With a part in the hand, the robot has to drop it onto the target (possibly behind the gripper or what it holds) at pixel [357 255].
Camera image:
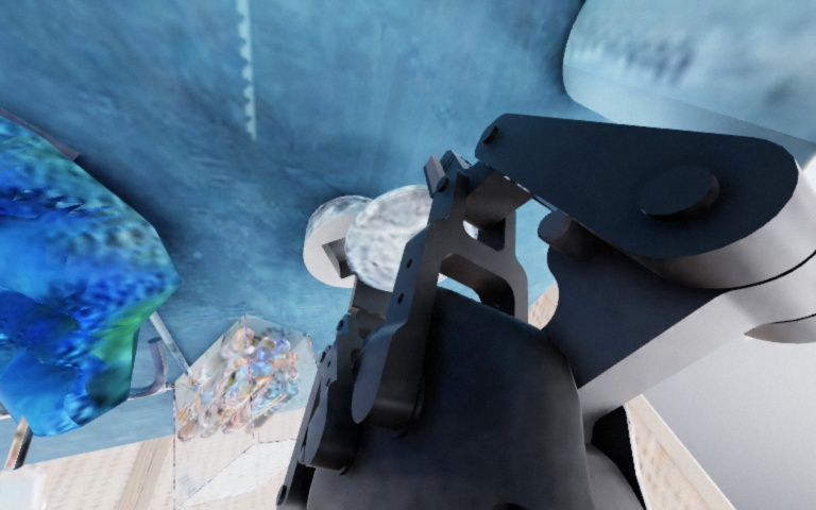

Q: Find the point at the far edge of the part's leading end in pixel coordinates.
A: (420, 283)
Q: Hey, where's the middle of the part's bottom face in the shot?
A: (412, 243)
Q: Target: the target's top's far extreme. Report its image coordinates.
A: (370, 284)
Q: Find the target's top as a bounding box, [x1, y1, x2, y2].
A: [302, 212, 404, 288]
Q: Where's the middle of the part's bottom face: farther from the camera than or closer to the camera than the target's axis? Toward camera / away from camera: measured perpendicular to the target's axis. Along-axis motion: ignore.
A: closer
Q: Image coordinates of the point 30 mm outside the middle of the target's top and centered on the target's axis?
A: (365, 292)
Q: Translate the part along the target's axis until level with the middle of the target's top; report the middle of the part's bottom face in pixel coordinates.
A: (398, 214)
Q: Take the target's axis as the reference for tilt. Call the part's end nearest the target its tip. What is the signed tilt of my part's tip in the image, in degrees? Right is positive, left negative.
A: 4.1°
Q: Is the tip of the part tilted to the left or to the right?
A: The tip is tilted to the right.
